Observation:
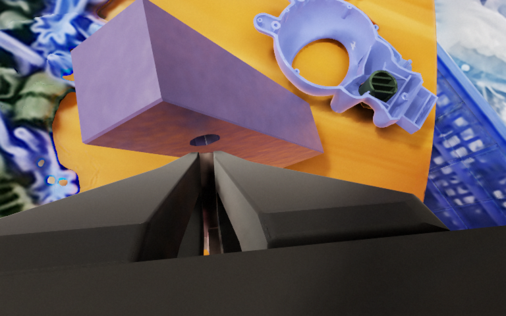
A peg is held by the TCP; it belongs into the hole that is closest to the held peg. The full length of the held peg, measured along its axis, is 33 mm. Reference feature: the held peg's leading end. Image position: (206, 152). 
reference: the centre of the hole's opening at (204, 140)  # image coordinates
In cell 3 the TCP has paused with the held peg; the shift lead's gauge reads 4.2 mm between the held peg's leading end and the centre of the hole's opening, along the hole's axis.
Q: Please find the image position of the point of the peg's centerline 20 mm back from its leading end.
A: (210, 214)
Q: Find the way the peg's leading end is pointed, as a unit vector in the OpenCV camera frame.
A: [-0.06, -1.00, -0.04]
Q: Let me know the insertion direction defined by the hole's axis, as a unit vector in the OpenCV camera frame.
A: [-0.24, -0.94, 0.24]
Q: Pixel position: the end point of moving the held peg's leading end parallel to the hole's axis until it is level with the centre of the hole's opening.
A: (203, 140)
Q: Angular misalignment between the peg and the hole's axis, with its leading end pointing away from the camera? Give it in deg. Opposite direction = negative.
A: -18
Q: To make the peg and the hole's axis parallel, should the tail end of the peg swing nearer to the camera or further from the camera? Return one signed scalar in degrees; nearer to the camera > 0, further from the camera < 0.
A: 18
